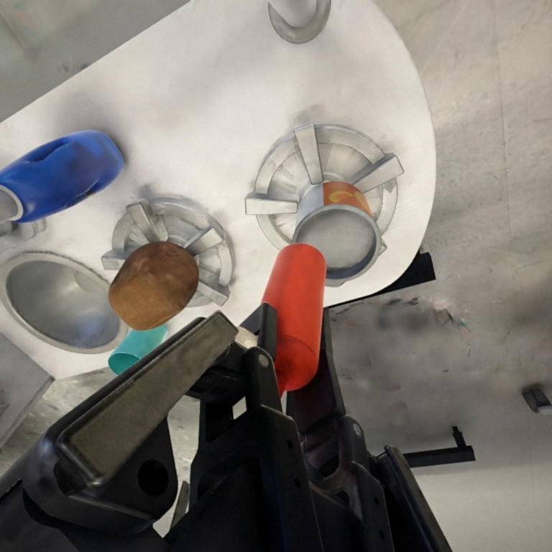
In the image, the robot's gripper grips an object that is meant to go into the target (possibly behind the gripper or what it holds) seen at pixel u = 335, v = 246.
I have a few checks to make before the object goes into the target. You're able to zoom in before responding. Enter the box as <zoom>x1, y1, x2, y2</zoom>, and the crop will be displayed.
<zoom>150, 120, 420, 390</zoom>
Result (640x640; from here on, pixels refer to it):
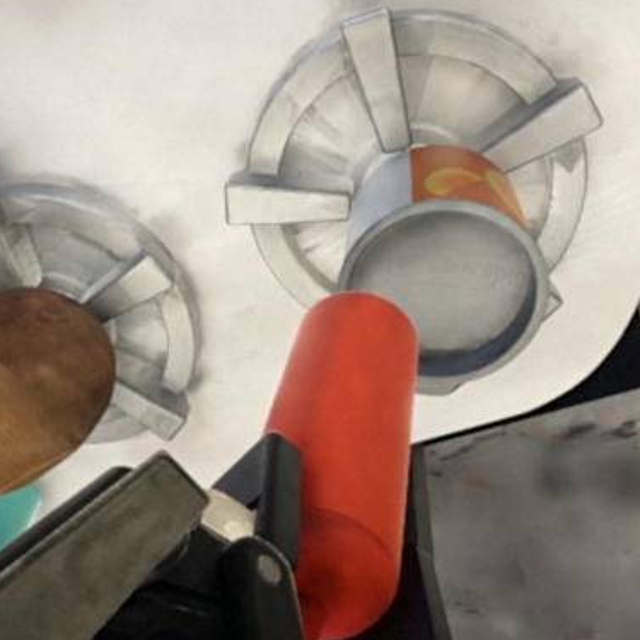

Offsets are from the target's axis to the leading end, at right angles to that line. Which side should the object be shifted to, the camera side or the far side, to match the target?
The far side, 5 mm.

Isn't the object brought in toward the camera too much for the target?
Yes

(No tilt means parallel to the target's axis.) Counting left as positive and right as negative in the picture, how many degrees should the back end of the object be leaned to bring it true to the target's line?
-5.1°

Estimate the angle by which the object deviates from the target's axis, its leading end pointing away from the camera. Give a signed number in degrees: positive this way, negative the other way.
-0.5

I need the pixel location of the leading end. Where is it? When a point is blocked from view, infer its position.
(357, 342)

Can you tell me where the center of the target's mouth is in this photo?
(440, 299)

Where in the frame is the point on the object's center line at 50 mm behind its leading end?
(332, 458)

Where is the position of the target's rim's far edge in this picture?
(441, 376)

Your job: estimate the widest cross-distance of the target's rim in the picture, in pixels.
189 px

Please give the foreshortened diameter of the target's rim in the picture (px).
162 px

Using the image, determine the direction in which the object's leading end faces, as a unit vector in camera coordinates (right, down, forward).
[0.18, -0.56, 0.81]

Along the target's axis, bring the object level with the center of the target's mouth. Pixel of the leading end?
(360, 290)

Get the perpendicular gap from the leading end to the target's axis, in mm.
25 mm
